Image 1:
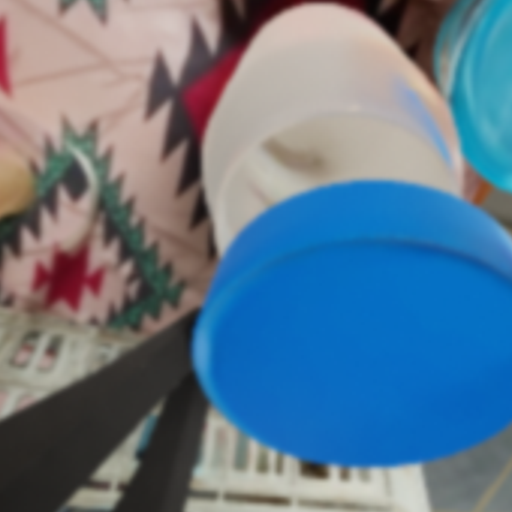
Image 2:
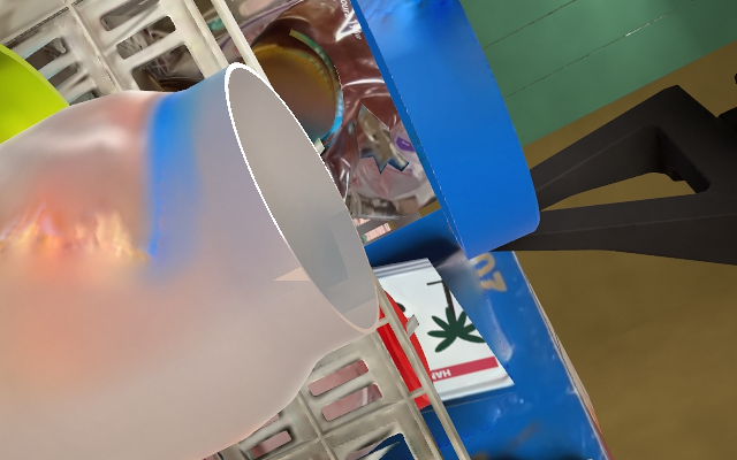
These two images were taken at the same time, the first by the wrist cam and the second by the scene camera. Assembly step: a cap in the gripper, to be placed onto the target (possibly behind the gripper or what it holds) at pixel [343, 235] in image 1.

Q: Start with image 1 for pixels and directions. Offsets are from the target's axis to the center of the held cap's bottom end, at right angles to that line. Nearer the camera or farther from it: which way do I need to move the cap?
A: Nearer the camera.
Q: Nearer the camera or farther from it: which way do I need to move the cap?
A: Nearer the camera.
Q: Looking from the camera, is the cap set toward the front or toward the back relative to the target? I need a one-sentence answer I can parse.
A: It is set toward the back.
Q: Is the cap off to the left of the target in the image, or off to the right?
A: It's off to the right.
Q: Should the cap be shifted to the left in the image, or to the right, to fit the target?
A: It should be shifted to the left.
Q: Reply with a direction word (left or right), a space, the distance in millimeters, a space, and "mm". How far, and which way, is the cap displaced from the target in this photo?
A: right 4.4 mm
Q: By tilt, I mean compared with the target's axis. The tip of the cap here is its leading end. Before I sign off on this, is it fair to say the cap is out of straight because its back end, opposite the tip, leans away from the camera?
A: Yes
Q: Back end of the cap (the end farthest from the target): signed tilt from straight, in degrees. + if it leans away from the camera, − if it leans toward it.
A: 4°
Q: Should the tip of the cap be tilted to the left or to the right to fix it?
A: The tip should be tilted to the left.
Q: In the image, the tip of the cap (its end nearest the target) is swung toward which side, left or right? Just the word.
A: right
